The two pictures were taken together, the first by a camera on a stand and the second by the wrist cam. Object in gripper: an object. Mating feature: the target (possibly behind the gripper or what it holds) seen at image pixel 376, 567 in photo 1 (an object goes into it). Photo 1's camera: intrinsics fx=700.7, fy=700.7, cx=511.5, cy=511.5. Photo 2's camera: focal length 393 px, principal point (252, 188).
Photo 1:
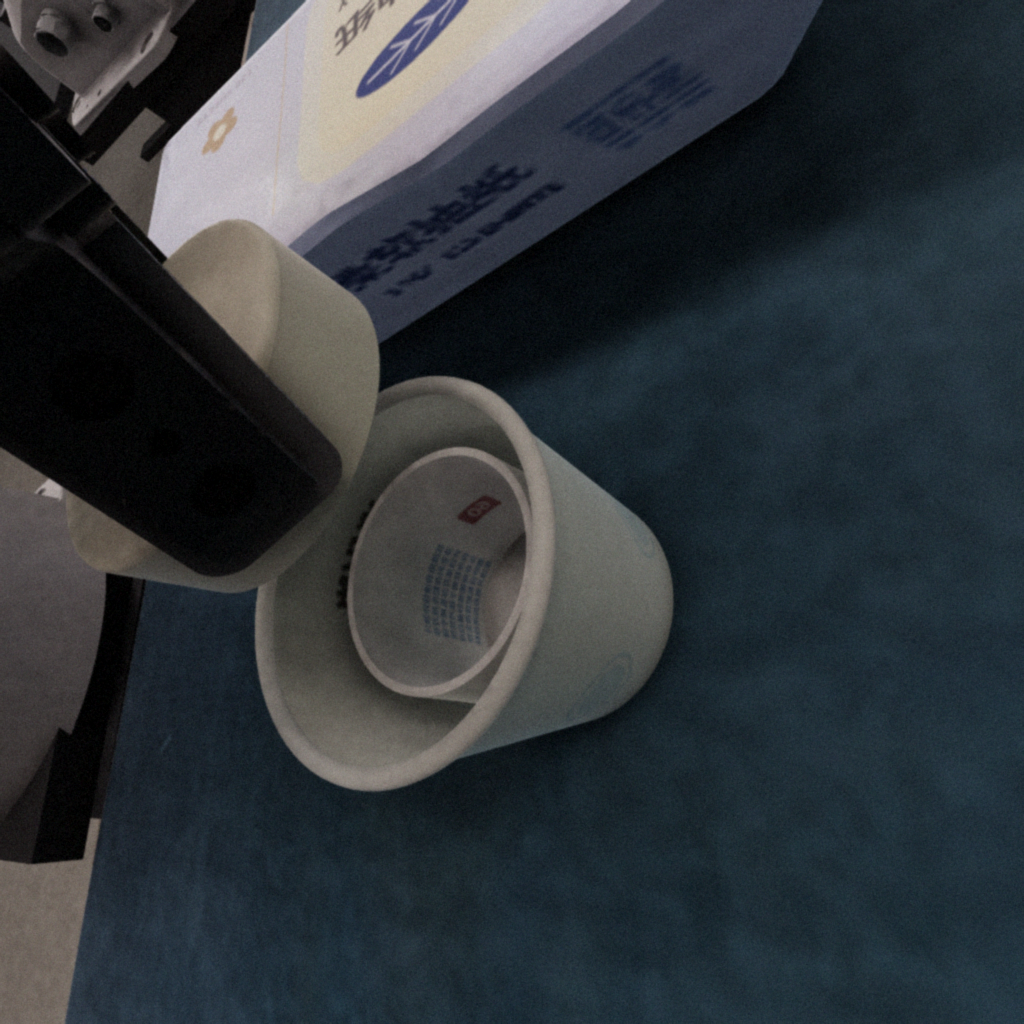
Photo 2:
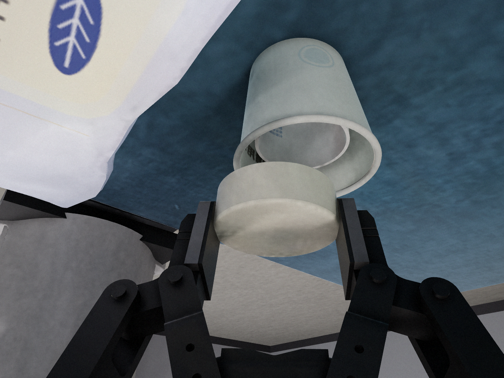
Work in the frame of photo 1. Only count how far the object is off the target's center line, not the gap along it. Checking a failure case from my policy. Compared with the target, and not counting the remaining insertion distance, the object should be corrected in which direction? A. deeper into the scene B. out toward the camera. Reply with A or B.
B
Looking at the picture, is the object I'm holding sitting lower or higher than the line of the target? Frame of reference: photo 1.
higher
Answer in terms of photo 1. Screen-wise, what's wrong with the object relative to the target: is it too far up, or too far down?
It's too far up on the screen.
